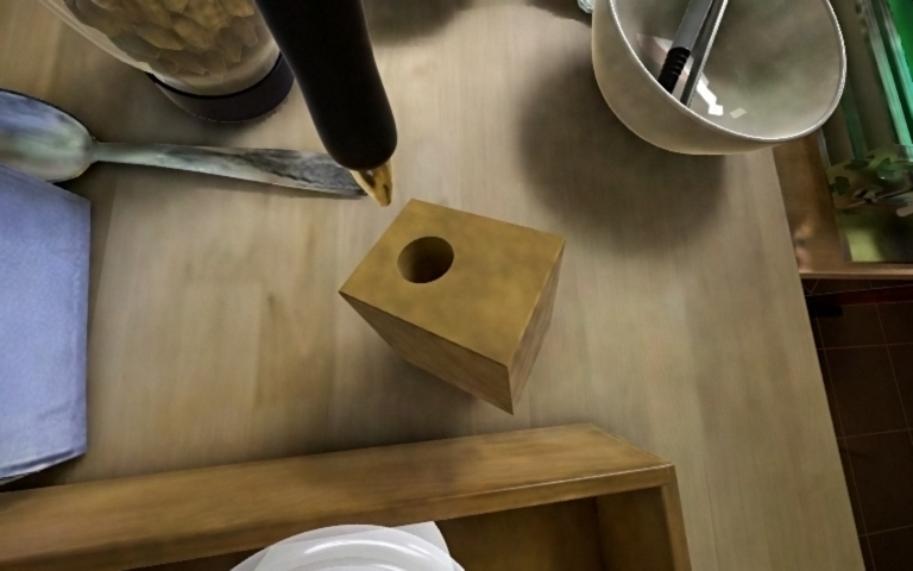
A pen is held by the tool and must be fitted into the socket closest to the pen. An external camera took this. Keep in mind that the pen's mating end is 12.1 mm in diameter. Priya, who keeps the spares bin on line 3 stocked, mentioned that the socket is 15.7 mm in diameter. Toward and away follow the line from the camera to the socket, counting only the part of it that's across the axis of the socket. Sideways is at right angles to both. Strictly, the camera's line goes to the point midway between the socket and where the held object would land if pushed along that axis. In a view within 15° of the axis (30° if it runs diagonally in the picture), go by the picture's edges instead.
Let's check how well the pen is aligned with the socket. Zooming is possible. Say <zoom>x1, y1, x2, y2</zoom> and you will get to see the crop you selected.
<zoom>70, 0, 480, 410</zoom>
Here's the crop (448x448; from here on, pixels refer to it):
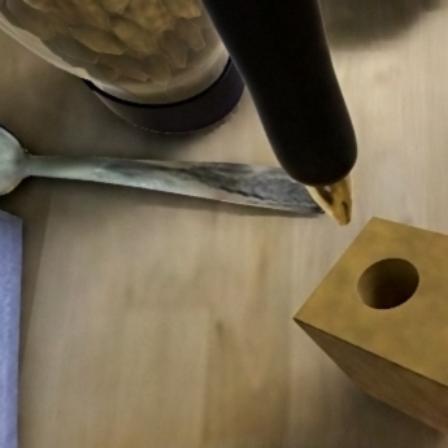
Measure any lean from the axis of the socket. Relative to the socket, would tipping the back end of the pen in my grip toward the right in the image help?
No
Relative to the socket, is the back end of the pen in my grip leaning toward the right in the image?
Yes
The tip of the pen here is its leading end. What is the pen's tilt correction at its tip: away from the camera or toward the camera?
The tip needs 12° toward the camera.
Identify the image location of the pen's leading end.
(343, 220)
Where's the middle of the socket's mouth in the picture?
(387, 282)
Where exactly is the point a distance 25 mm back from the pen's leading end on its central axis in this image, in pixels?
(296, 92)
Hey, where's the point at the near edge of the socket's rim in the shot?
(398, 305)
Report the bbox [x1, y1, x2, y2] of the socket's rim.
[356, 258, 419, 309]
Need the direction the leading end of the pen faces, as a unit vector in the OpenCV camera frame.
[0.02, 0.40, 0.91]
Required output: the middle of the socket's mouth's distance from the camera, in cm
8.3 cm
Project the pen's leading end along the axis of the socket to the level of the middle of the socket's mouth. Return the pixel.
(374, 284)
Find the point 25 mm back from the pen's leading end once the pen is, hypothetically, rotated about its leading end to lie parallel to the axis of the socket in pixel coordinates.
(274, 78)
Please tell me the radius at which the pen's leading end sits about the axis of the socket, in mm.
3.3 mm
